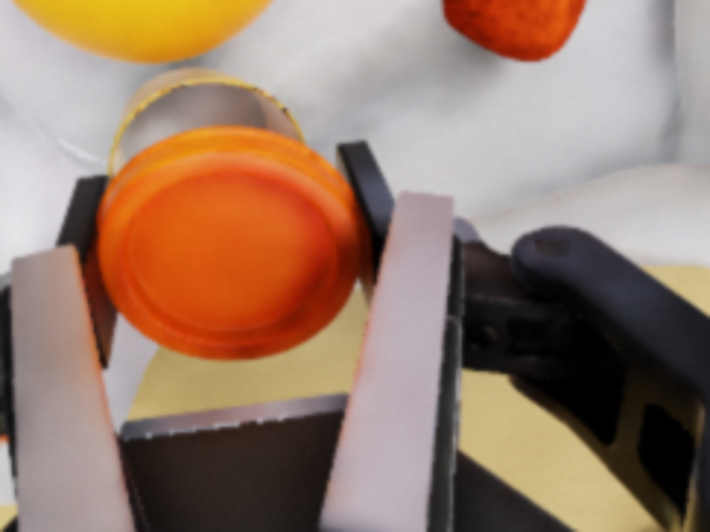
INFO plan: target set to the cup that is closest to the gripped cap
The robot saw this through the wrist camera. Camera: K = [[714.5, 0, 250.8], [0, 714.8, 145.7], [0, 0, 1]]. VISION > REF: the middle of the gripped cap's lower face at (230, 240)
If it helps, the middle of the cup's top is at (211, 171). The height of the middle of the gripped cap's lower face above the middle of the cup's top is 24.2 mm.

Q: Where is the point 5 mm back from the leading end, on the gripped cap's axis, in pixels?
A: (230, 255)
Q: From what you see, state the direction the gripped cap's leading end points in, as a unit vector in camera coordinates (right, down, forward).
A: [-0.03, -0.44, 0.90]
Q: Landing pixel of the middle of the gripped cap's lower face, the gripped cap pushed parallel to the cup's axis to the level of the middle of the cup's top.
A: (213, 190)
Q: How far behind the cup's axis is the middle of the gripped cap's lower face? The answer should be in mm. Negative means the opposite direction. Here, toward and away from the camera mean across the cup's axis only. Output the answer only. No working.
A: +4.6
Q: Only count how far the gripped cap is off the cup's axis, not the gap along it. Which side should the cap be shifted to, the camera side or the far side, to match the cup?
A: The camera side, 4.6 mm.
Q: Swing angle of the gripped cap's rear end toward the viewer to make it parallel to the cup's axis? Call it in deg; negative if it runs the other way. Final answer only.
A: +1.9
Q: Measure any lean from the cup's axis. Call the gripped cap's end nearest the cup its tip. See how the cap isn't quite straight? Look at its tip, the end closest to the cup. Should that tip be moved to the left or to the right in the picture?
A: Left
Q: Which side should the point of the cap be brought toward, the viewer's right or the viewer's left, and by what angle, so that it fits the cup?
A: The viewer's left, 10.2°
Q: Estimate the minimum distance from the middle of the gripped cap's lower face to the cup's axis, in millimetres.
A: 4.7 mm
